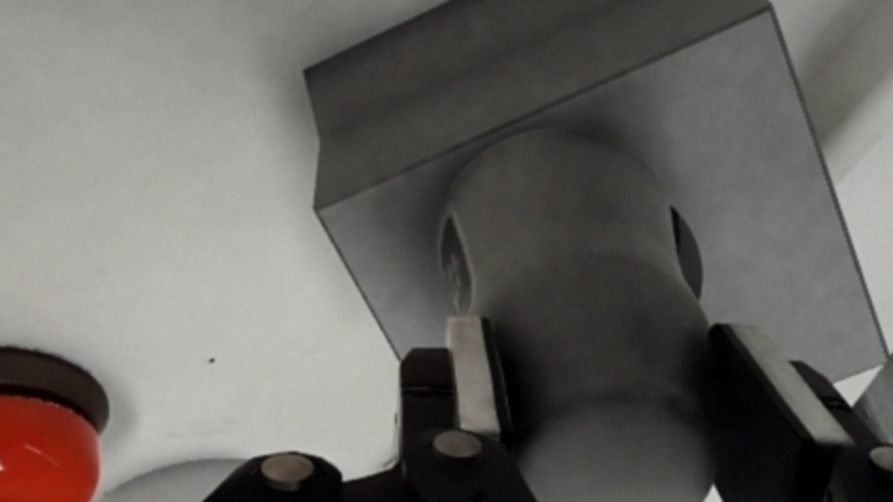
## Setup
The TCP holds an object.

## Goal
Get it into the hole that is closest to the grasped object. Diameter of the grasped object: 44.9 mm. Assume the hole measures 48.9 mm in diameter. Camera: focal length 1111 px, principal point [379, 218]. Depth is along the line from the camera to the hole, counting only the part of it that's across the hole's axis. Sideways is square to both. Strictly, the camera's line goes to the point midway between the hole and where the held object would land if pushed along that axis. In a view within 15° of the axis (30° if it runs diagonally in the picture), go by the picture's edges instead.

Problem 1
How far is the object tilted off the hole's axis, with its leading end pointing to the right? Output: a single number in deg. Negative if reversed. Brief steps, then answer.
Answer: Leading end at [552, 236]
50 mm back along its center line: [593, 391]
If it were straight, that would be at [602, 385]
The difference has a component of 9.8 px to the left
At about 6.69 px/mm, that's 9.8 / 6.69 = 1.5 mm
Its rear end leans asin(1.5 / 50) = 2° that way, so its leading end points to the right
Answer: 2
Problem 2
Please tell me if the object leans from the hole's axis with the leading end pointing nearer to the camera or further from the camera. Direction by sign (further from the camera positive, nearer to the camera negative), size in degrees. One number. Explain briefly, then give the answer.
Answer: If it were straight, the object would be seen about 28° from end-on
It's seen about 29° from end-on
Its rear end leans 29 - 28 = 1° further from the camera, so its leading end points nearer to the camera
Answer: -1
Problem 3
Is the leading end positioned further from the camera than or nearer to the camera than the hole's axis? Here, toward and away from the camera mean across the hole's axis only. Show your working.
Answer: Leading end at [552, 236], hole at [577, 289]
Gap along the axis ≈ 1.0 mm
Pushed straight in, it lands at [552, 234]
Its miss has a component of 60.5 px nearer to the camera
Scale that way ≈ 4.49 px/mm
Offset = 60.5 / 4.49 = 13.5 mm
Answer: Nearer
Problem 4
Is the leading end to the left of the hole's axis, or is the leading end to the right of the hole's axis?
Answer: Left
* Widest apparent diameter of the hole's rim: 251 px
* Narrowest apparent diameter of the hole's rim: 213 px
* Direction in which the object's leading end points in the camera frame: [0.02, -0.45, 0.89]
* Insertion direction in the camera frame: [-0.01, -0.43, 0.90]
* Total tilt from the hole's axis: 2°
